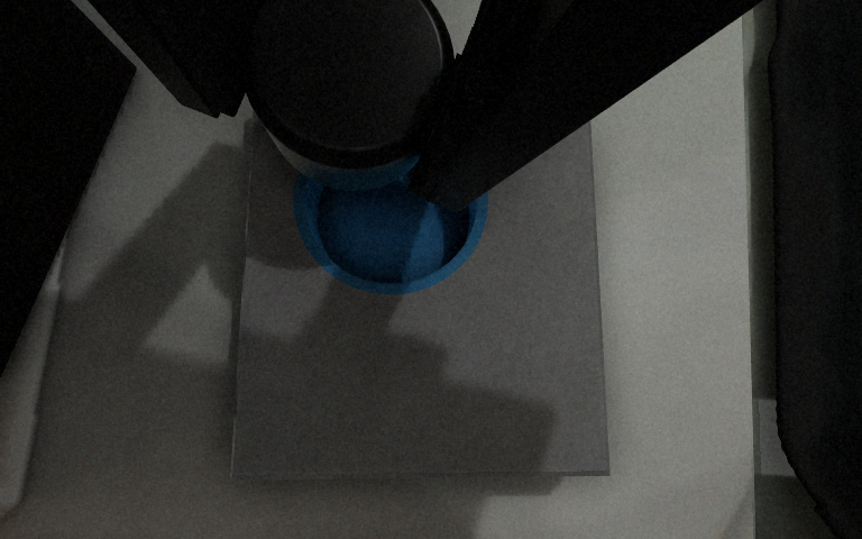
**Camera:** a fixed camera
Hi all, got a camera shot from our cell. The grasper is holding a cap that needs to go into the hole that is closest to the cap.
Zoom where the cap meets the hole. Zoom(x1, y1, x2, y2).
zoom(50, 0, 520, 470)
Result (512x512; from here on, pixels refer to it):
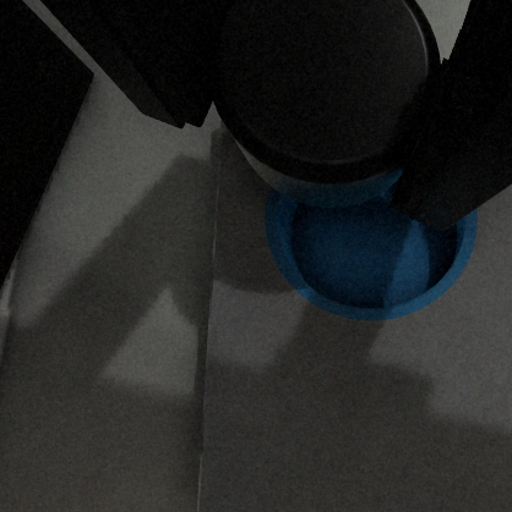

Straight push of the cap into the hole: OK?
Not yet. Swing the cap's top 4 degrees left and 10 degrees away from the camera, pivoting on its bottom. Move the cap 4 mm right and 18 mm towards the camera. Then push it straight in.

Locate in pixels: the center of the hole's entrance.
[372, 215]

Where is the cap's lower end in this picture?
[329, 116]

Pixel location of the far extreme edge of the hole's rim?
[354, 128]

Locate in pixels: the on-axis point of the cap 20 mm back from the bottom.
[327, 71]

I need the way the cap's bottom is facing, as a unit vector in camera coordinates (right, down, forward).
[-0.15, 0.01, 0.99]

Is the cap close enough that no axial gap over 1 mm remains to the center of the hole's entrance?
no

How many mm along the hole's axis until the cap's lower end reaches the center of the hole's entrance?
7 mm

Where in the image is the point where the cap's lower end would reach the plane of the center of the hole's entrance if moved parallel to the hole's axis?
[334, 134]

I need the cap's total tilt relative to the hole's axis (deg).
10 degrees
